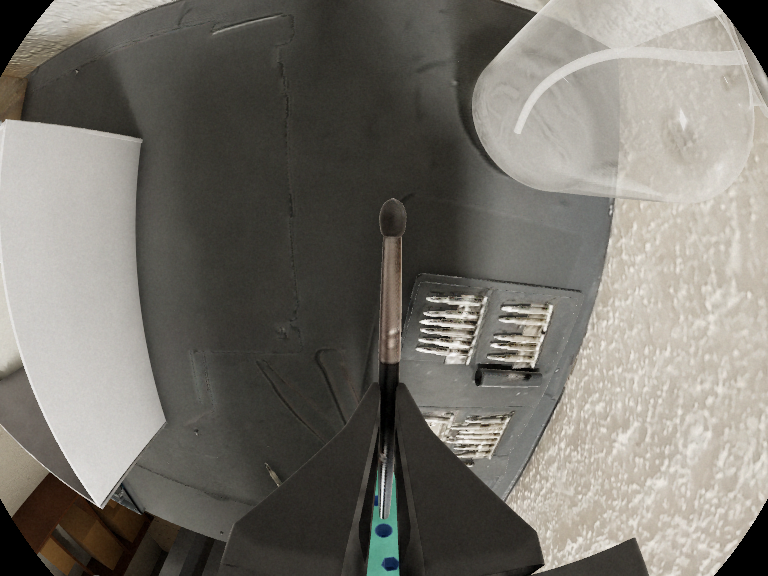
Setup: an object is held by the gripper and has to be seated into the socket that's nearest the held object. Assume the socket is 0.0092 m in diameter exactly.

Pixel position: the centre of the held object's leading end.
[383, 517]

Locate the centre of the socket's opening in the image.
[383, 530]

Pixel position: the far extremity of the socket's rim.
[383, 524]

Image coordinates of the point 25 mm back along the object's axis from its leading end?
[384, 490]

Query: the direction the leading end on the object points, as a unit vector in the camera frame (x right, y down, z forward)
[-0.02, 0.97, 0.25]

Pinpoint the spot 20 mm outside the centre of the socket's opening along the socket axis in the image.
[384, 513]

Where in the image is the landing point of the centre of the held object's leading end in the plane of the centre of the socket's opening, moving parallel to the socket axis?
[383, 533]

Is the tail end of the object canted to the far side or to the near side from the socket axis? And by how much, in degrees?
Far side, 1°

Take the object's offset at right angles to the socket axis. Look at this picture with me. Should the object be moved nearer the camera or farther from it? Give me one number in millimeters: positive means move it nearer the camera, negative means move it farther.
-2.5 mm

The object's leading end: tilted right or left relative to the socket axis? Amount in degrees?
0°
